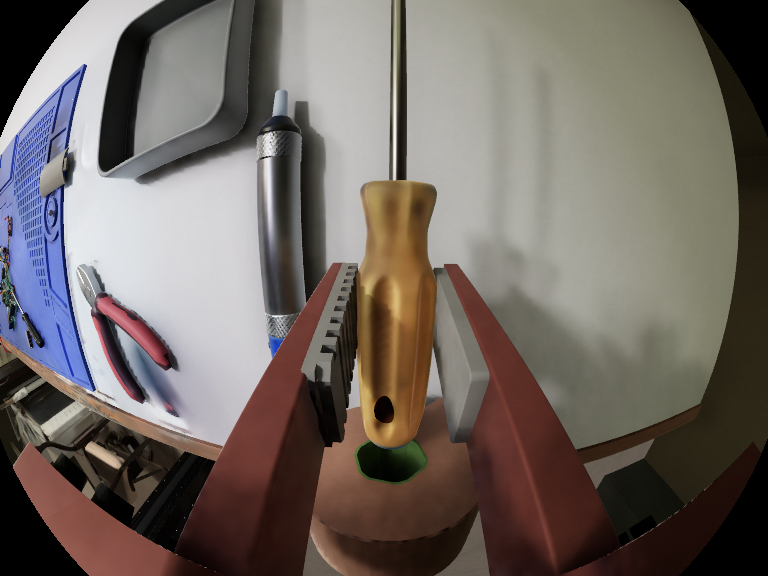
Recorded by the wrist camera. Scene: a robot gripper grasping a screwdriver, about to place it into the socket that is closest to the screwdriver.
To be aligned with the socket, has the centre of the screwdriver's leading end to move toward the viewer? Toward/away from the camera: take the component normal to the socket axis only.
Yes
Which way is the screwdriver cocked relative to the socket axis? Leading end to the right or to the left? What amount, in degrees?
Left, 1°
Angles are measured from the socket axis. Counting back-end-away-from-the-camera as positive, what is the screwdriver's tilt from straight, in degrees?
-3 degrees
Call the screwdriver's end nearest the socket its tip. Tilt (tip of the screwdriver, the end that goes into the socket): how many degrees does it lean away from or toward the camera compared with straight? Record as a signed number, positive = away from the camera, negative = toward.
3°
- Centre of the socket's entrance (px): (390, 457)
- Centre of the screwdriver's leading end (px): (390, 437)
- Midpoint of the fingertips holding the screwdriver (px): (394, 296)
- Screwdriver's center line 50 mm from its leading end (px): (395, 292)
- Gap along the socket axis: 3.6 mm
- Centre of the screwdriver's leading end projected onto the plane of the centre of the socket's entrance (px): (390, 445)
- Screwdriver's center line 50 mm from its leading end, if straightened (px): (391, 289)
